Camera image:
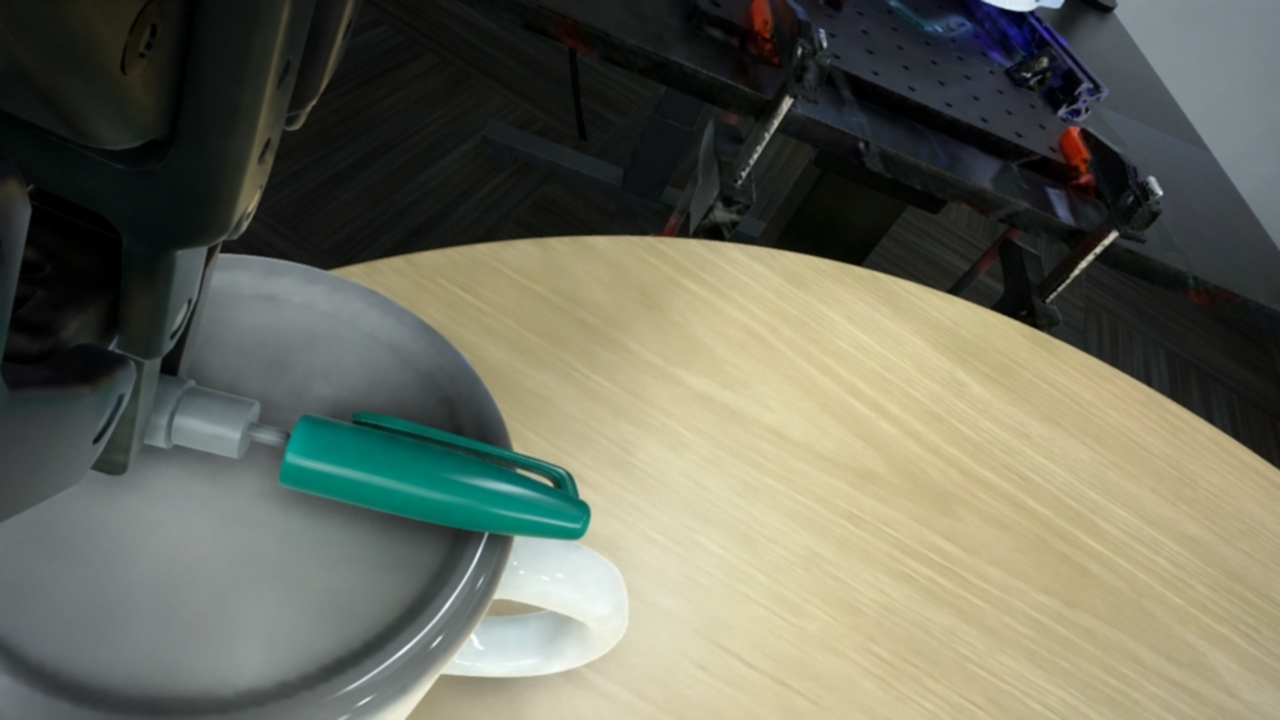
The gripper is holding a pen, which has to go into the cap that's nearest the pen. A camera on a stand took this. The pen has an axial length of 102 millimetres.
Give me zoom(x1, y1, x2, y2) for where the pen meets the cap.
zoom(140, 390, 320, 570)
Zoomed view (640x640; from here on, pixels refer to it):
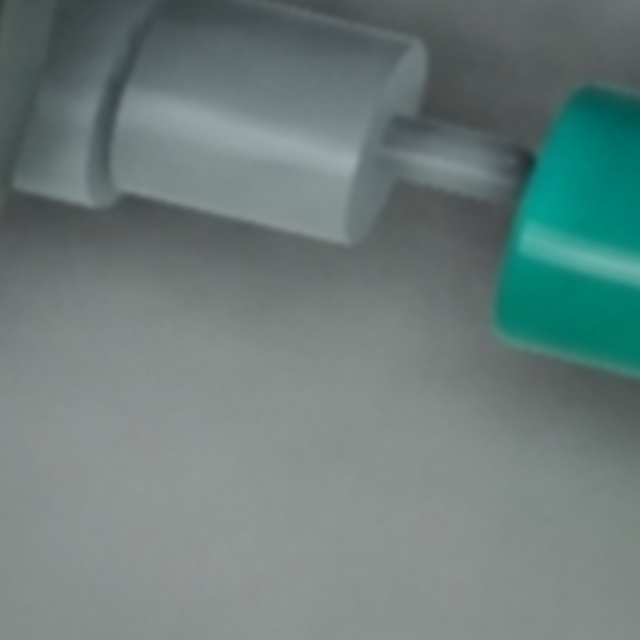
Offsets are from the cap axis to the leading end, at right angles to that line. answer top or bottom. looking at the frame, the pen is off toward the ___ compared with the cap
top
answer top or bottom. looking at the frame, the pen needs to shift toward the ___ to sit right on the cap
bottom
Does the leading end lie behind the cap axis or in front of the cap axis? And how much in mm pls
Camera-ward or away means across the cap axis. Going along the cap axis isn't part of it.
in front, 1.4 mm
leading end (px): (537, 180)
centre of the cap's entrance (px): (540, 208)
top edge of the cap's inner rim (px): (578, 94)
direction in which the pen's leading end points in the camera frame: [0.93, 0.28, 0.23]
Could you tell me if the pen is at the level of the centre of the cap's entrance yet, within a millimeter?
yes
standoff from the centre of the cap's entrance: 0.3 mm
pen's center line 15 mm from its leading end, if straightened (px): (190, 93)
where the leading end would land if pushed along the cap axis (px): (545, 181)
